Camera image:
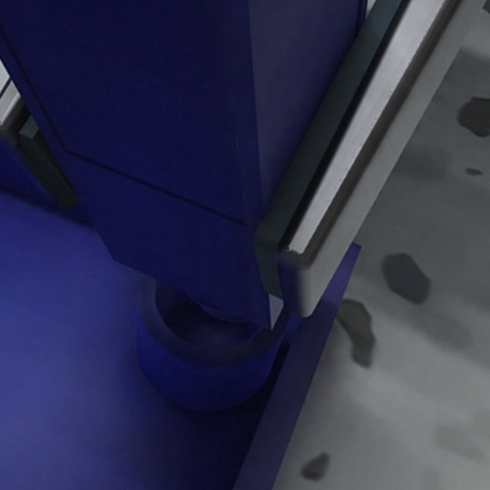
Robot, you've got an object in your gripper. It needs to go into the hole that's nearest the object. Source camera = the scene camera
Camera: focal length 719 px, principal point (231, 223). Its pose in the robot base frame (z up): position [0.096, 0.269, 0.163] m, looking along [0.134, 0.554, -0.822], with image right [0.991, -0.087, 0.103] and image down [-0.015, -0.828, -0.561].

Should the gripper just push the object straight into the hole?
Not yet. Tilt the object's top 8° to the right and 10° away from the viewer, pivoting on its lower end. Move the object 4 mm to the left and 3 mm toward the viewer. Then push it straight in.

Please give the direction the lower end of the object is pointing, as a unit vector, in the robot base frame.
[0.18, 0.13, -0.97]

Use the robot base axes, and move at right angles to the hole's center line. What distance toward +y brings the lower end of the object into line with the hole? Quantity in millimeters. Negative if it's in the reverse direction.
-2

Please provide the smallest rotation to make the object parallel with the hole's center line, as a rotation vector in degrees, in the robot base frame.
[-8, 11, 0]

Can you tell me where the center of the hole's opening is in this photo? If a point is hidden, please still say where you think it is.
(215, 293)

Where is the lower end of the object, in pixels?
(238, 275)

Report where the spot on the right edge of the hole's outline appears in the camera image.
(274, 305)

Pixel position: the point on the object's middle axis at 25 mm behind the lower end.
(229, 222)

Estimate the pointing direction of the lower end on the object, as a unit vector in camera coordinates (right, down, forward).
[0.07, 0.43, 0.90]

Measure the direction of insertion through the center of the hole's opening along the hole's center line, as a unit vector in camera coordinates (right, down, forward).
[-0.10, 0.56, 0.82]

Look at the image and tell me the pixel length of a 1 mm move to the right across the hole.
4.8

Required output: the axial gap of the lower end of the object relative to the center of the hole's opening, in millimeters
4

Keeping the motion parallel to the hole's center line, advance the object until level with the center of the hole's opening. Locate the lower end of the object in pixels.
(236, 285)
